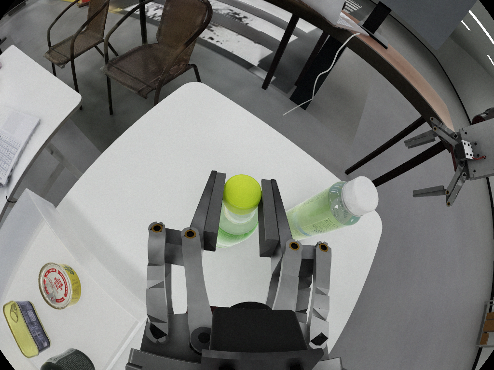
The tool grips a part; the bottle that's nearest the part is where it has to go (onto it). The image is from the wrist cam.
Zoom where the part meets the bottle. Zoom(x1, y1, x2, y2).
zoom(180, 160, 280, 260)
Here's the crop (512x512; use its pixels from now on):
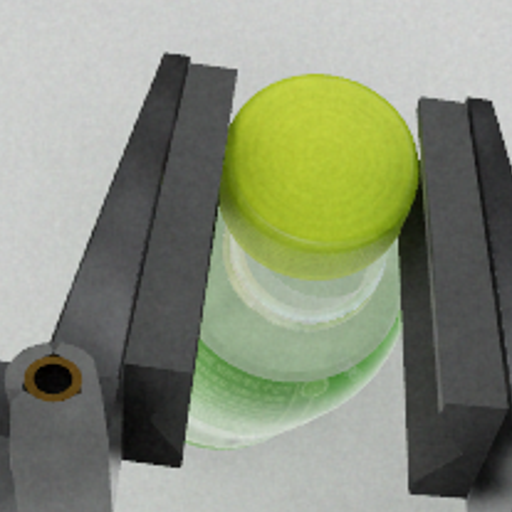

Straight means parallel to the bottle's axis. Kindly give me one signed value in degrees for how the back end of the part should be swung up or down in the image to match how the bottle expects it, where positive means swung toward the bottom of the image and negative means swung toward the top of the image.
+6°

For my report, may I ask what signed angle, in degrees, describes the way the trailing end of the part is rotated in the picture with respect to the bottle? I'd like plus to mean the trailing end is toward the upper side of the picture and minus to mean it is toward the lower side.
+6°

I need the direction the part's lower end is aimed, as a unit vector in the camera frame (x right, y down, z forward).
[-0.14, 0.45, 0.88]

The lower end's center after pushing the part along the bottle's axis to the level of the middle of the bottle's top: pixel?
(287,225)

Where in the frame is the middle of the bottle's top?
(323,227)

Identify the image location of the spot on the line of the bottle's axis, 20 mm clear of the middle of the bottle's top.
(350,195)

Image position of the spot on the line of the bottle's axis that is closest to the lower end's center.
(352,193)

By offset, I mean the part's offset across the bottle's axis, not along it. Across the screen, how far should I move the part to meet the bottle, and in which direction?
6.5 mm to the right

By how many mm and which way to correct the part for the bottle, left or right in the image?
6.5 mm right

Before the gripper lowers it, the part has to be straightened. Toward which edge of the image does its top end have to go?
Right

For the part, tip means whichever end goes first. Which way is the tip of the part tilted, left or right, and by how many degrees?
Right, 6 degrees

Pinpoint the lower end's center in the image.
(313,190)
